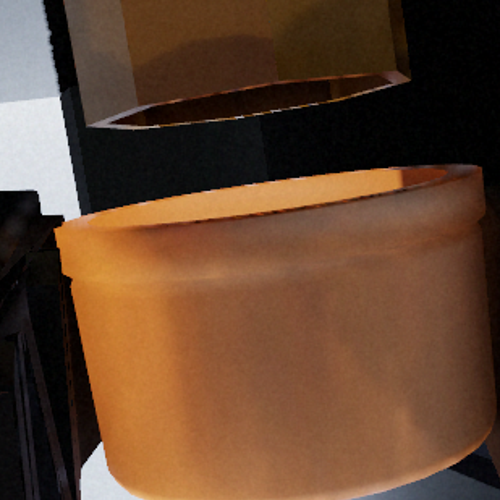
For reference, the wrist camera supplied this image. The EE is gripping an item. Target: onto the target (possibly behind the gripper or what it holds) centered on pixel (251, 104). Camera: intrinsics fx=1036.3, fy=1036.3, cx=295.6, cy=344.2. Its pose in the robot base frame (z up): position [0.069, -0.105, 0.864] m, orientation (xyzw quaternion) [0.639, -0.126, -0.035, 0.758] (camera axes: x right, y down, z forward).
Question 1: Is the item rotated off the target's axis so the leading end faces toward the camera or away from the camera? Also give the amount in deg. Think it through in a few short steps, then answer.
If it were straight, the item would be seen about 90° from end-on
It's seen about 94° from end-on
Its tail end leans 94 - 90 = 4° away from the camera, so its leading end points toward the camera
Answer: 4° toward
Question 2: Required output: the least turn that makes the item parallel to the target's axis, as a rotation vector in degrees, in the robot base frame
[-4, 1, 0]
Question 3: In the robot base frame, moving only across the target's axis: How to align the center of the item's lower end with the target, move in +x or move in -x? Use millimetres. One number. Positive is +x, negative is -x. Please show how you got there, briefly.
Move right ≈ -0.1 mm, along [0.97, -0.24, 0.00]
Move away from the camera ≈ 6.0 mm, along [-0.24, -0.97, 0.00]
x: -0.1 × 0.97 + 6.0 × -0.24 = -1.5 mm
Answer: -1.5
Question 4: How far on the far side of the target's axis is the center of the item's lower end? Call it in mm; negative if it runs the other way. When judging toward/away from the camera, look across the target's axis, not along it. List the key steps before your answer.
Leading end at [267, 195], target at [251, 104]
Gap along the axis ≈ 7.0 mm
Pushed straight on, it lands at [252, 97]
Its miss has a component of 6.7 px toward the camera
Scale that way ≈ 1.12 px/mm
Offset = 6.7 / 1.12 = 6.0 mm
Answer: -6.0
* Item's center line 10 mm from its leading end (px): [286, 328]
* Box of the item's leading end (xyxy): [54, 164, 481, 232]
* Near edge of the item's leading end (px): [270, 214]
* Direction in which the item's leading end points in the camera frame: [-0.14, -0.97, -0.22]
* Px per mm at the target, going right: 12.9
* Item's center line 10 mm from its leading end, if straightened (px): [287, 329]
